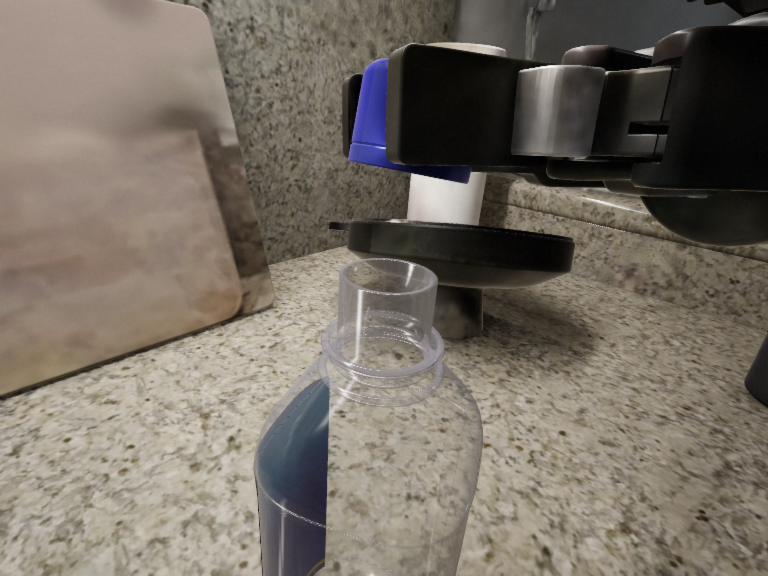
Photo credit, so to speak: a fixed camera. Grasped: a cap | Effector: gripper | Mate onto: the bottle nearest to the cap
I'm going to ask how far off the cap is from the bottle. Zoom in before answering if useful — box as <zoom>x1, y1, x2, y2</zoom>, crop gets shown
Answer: <zoom>270, 130, 500, 360</zoom>
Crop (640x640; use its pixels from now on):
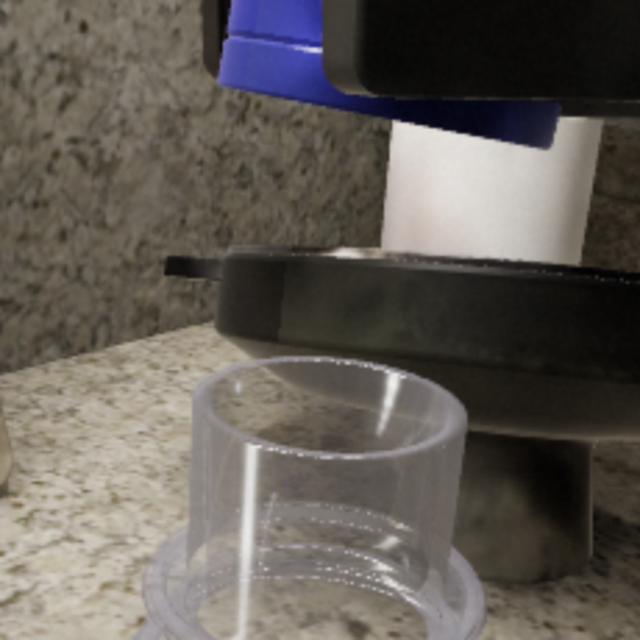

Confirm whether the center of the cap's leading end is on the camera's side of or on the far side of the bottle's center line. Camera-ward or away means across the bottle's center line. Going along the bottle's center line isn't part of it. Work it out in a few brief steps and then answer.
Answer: Bottom at (383, 119), bottle at (330, 404)
Gap along the axis ≈ 24.3 mm
Pushed straight on, it lands at (360, 368)
Its miss has a component of 37.8 px away from the camera
Scale that way ≈ 3.76 px/mm
Offset = 37.8 / 3.76 = 10.1 mm
So: far side

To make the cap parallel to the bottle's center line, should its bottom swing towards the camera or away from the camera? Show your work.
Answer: If it were straight, the cap would be seen about 81° from end-on
It's seen about 90° from end-on
Its top leans 90 - 81 = 9° away from the camera, so its bottom points towards the camera
So: away

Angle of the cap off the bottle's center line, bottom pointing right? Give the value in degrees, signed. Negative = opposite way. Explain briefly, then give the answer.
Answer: Bottom at (383, 119)
10 mm back along its center line: (406, 4)
If it were straight, that would be at (394, 2)
The difference has a component of 12.0 px right
At about 11.32 px/mm, that's 12.0 / 11.32 = 1.1 mm
Its top leans asin(1.1 / 10) = 6° that way, so its bottom points left
So: -6

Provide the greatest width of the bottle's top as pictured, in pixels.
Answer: 272

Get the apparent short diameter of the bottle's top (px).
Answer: 102

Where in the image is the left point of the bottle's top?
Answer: (192, 392)

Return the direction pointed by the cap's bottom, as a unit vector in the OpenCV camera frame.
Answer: [-0.18, 0.95, 0.26]

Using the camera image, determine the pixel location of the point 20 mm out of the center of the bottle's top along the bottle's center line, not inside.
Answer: (348, 186)
